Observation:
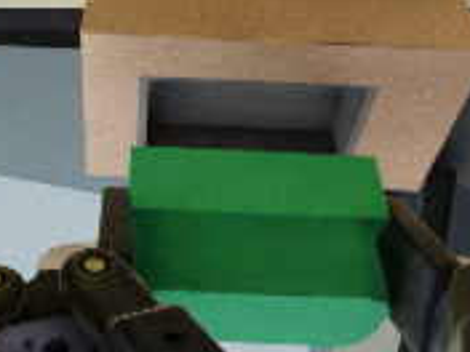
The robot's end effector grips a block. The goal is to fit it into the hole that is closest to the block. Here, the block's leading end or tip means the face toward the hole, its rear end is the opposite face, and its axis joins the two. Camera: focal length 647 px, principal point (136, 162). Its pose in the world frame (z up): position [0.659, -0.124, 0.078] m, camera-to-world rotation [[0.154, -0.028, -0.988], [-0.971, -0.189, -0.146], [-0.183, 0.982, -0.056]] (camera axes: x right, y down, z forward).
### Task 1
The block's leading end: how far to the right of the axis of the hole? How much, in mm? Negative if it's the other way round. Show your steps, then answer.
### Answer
Leading end at (243, 186), hole at (249, 125)
Gap along the axis ≈ 31.5 mm
Pushed straight in, it lands at (235, 109)
Its miss has a component of 12.1 px left
Scale that way ≈ 3.28 px/mm
Offset = 12.1 / 3.28 = 3.7 mm
So: -3.7

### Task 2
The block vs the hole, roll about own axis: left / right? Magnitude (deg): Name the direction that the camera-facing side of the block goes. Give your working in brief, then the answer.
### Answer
Across its leading end, its midline runs from (128, 181) to (358, 191)
Matched to the hole, that would run from (128, 182) to (358, 191)
So it's rolled about 0°
So: 0°

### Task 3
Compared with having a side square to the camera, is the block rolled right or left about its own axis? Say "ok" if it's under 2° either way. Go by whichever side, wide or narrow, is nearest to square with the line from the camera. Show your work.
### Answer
Across its leading end, its midline runs from (128, 181) to (358, 191)
Square to the camera, that would run from (130, 195) to (363, 177)
So it's rolled about 12° right
So: Right

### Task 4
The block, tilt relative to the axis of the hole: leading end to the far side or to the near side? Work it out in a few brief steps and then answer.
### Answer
If it were straight, the block would be seen about 49° from end-on
It's seen about 55° from end-on
Its rear end leans 55 - 49 = 6° to the far side, so its leading end points to the near side
So: Near side

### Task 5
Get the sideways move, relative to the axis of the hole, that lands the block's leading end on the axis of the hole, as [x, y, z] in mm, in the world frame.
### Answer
[-3.8, -6.4, 3.3]

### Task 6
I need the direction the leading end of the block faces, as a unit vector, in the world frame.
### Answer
[-0.57, 0.03, -0.82]

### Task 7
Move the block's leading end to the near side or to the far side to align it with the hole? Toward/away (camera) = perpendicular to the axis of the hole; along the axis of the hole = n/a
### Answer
Far side

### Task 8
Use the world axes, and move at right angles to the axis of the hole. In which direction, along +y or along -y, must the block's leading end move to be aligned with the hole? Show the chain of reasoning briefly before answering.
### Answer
Move right ≈ 3.7 mm, along [0.32, -0.91, -0.28]
Move to the far side ≈ 7.3 mm, along [-0.69, -0.42, 0.59]
y: 3.7 × -0.91 + 7.3 × -0.42 = -6.4 mm
So: -y

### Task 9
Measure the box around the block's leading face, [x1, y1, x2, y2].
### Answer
[127, 145, 377, 222]

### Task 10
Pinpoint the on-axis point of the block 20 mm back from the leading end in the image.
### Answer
(249, 250)

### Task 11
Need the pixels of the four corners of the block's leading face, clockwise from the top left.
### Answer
(130, 145), (377, 156), (342, 222), (127, 212)

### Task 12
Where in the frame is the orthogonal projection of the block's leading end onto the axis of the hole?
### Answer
(259, 202)
